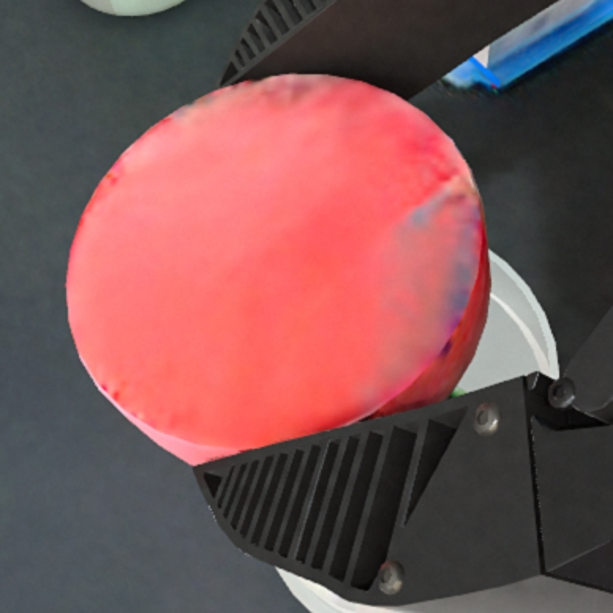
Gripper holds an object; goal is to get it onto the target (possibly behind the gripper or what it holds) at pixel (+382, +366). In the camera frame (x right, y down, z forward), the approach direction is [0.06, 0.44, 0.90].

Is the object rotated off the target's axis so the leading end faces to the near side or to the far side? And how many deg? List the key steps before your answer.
Leading end at [289, 286]
10 mm back along its center line: [275, 259]
If it were straight, that would be at [283, 259]
The difference has a component of 1.0 px to the far side
At about 5.19 px/mm, that's 1.0 / 5.19 = 0.2 mm
Its tail end leans asin(0.2 / 10) = 1° that way, so its leading end points to the near side
=> 1° to the near side

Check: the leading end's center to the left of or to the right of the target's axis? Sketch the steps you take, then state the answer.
Leading end at [289, 286], target at [382, 366]
Gap along the axis ≈ 9.7 mm
Pushed straight on, it lands at [295, 311]
Its miss has a component of 77.8 px left
Scale that way ≈ 5.47 px/mm
Offset = 77.8 / 5.47 = 14.2 mm
=> Left

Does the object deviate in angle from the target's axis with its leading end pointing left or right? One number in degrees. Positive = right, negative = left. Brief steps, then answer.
Leading end at [289, 286]
10 mm back along its center line: [275, 259]
If it were straight, that would be at [283, 259]
The difference has a component of 7.9 px left
At about 5.98 px/mm, that's 7.9 / 5.98 = 1.3 mm
Its tail end leans asin(1.3 / 10) = 7° that way, so its leading end points right
=> 7

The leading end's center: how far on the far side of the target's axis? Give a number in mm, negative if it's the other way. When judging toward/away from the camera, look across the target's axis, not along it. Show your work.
Leading end at [289, 286], target at [382, 366]
Gap along the axis ≈ 9.7 mm
Pushed straight on, it lands at [295, 311]
Its miss has a component of 67.4 px to the far side
Scale that way ≈ 4.97 px/mm
Offset = 67.4 / 4.97 = 13.6 mm
=> 13.6

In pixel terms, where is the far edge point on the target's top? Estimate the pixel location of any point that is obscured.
[356, 217]

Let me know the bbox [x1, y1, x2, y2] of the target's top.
[209, 217, 557, 540]

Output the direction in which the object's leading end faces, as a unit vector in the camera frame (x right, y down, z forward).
[0.19, 0.43, 0.88]

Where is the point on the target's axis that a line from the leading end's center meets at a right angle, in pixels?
[381, 344]
